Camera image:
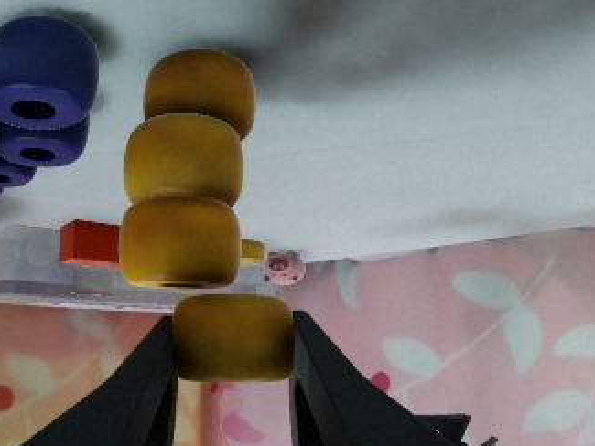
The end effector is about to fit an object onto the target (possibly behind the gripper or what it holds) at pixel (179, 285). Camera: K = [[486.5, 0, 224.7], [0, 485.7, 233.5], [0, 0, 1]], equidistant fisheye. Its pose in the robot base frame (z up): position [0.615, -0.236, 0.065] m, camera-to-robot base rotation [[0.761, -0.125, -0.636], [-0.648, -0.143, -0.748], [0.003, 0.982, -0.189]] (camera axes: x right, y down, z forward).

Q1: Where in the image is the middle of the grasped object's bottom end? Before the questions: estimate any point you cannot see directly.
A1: (233, 299)
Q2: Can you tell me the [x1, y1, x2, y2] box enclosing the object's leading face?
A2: [177, 292, 289, 305]
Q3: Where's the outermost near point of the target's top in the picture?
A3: (176, 280)
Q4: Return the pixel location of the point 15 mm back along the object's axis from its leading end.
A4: (233, 365)
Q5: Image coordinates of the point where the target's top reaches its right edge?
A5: (234, 286)
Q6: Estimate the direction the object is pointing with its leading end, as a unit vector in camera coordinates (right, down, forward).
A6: [0.01, -0.97, 0.25]
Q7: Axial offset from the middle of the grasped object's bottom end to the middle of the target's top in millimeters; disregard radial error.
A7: 3.2 mm
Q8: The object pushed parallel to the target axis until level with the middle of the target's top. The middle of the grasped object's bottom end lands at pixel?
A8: (233, 285)
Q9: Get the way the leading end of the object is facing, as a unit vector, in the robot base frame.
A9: [-0.03, -0.06, -1.00]
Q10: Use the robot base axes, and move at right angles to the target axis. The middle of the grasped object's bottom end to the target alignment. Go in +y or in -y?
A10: +y
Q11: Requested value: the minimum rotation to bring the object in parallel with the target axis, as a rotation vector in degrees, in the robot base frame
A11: [3, -2, 0]
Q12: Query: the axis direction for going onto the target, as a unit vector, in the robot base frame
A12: [0.00, 0.00, -1.00]
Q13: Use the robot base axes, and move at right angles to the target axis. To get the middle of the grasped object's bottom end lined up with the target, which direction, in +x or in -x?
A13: -x
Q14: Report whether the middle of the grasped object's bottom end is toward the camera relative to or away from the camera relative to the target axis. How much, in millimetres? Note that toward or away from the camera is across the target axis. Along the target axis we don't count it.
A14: Can't tell exactly from this view: probably between 3.0 mm toward and 15.0 mm away. I'd look again from closer, or from another side.
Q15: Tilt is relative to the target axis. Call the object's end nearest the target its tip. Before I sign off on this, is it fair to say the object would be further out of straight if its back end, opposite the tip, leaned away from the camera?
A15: No
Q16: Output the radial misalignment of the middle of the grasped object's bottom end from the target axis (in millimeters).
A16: 12.4 mm
